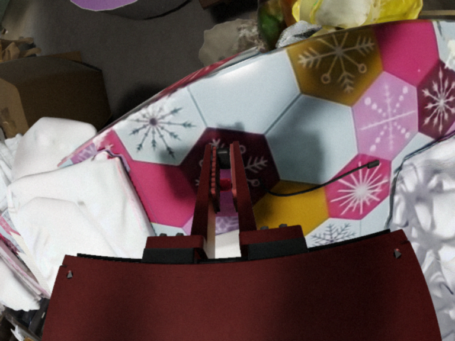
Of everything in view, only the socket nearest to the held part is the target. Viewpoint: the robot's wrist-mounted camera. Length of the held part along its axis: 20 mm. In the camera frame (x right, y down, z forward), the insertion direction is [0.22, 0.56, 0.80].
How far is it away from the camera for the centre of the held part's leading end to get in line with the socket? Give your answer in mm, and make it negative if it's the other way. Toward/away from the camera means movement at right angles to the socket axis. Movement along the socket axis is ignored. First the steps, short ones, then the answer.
Leading end at (226, 167), socket at (222, 185)
Gap along the axis ≈ 19.7 mm
Pushed straight in, it lands at (231, 181)
Its miss has a component of 0.2 px away from the camera
Scale that way ≈ 1.01 px/mm
Offset = 0.2 / 1.01 = 0.2 mm
=> -0.2

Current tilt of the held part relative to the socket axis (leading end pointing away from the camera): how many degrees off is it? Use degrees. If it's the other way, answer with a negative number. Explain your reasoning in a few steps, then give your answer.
Leading end at (226, 167)
10 mm back along its center line: (224, 158)
If it were straight, that would be at (222, 159)
The difference has a component of 0.4 px away from the camera
At about 1.07 px/mm, that's 0.4 / 1.07 = 0.4 mm
Its back end leans asin(0.4 / 10) = 2° that way, so its leading end points towards the camera
=> -2

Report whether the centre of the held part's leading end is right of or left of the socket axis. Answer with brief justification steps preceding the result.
Leading end at (226, 167), socket at (222, 185)
Gap along the axis ≈ 19.7 mm
Pushed straight in, it lands at (231, 181)
Its miss has a component of 9.8 px right
Scale that way ≈ 1.21 px/mm
Offset = 9.8 / 1.21 = 8.1 mm
=> Right

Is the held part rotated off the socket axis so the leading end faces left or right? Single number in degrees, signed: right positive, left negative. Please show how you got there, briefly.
Leading end at (226, 167)
10 mm back along its center line: (224, 158)
If it were straight, that would be at (222, 159)
The difference has a component of 1.7 px right
At about 1.4 px/mm, that's 1.7 / 1.4 = 1.2 mm
Its back end leans asin(1.2 / 10) = 7° that way, so its leading end points left
=> -7
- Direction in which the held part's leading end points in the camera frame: [0.12, 0.63, 0.77]
